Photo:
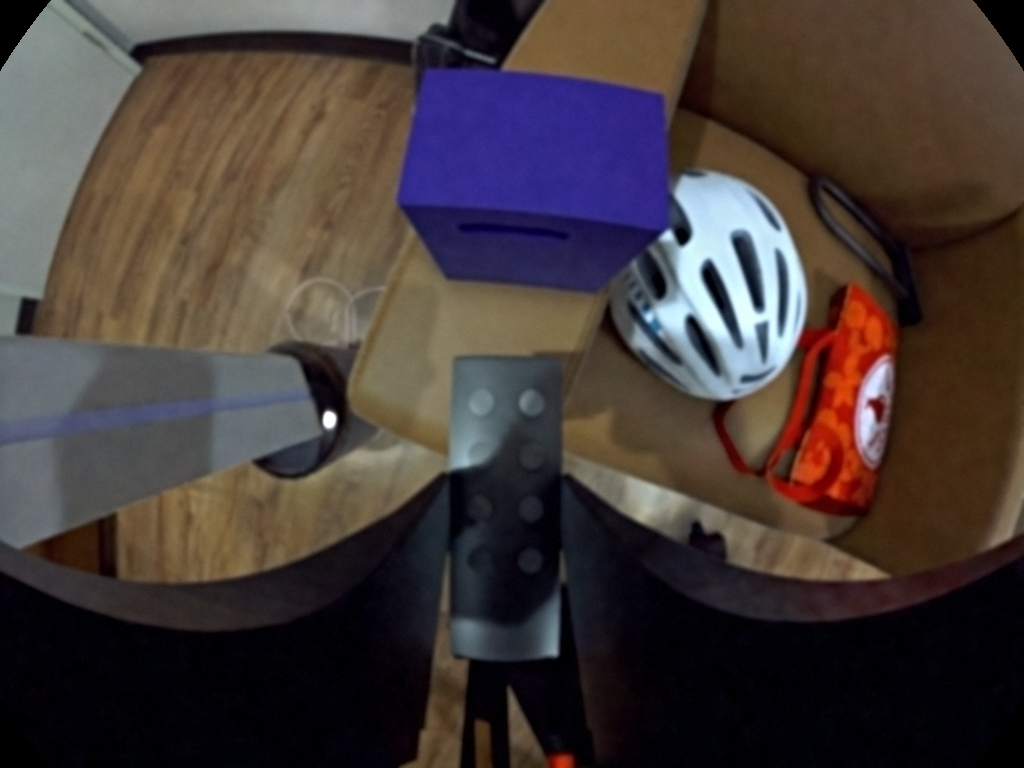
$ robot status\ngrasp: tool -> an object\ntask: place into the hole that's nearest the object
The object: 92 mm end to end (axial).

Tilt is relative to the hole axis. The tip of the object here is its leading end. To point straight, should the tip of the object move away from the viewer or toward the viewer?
toward

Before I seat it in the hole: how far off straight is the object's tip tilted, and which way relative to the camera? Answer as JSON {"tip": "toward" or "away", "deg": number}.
{"tip": "away", "deg": 12}

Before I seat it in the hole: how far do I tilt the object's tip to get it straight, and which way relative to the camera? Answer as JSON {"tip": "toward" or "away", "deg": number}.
{"tip": "toward", "deg": 12}

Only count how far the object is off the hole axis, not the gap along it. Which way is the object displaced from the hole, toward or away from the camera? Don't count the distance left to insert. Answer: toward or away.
away

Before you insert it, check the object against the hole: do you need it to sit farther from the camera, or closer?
Closer

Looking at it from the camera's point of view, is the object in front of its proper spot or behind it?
behind

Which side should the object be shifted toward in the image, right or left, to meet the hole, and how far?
Left, 1.8 mm

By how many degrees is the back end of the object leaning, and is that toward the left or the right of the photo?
4°, toward the right.

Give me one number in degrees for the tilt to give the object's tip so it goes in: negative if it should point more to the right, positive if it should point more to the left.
-4°

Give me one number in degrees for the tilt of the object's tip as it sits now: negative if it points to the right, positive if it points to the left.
+4°
